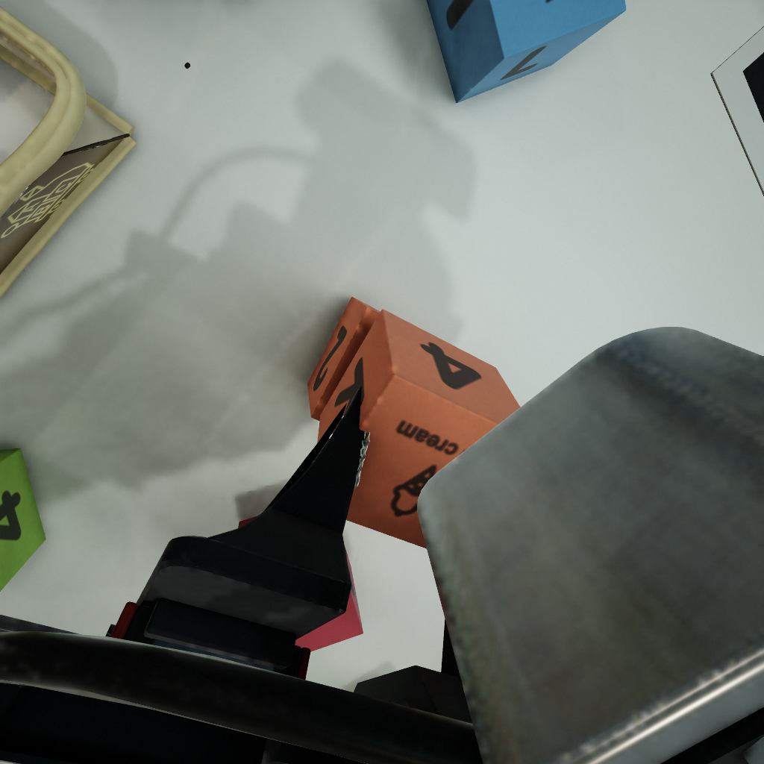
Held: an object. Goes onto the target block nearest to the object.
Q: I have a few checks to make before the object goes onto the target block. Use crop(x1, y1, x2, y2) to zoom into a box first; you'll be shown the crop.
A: crop(270, 240, 570, 540)
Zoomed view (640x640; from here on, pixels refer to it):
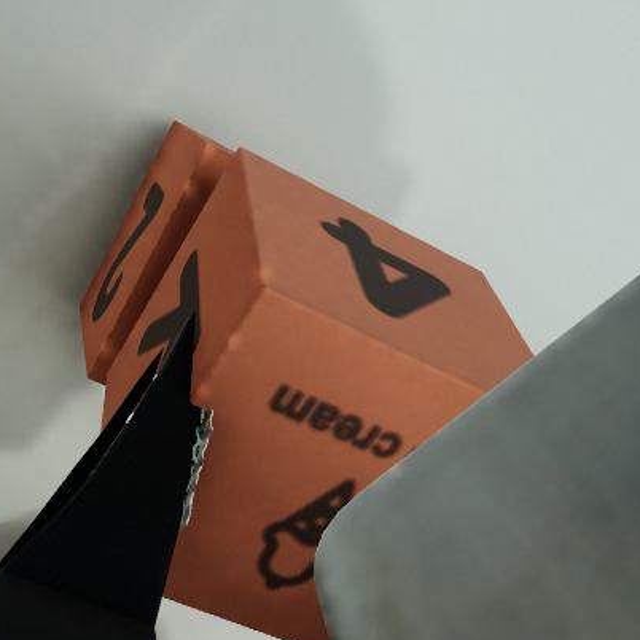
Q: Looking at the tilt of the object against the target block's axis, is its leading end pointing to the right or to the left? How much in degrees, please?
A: Right, 7.3°
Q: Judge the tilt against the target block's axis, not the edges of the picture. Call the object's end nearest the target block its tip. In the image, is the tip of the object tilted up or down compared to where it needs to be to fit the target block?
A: up
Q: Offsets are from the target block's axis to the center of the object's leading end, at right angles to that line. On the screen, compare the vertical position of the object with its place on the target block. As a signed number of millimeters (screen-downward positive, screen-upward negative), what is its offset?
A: -2.3 mm
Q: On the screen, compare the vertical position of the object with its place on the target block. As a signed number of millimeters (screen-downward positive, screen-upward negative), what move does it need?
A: +2.3 mm
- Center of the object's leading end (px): [291, 323]
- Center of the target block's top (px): [261, 317]
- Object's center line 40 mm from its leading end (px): [321, 464]
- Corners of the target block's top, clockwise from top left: [207, 140], [431, 258], [309, 474], [85, 379]
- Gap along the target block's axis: 12.0 mm
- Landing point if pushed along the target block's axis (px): [276, 305]
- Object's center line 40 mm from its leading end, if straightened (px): [360, 406]
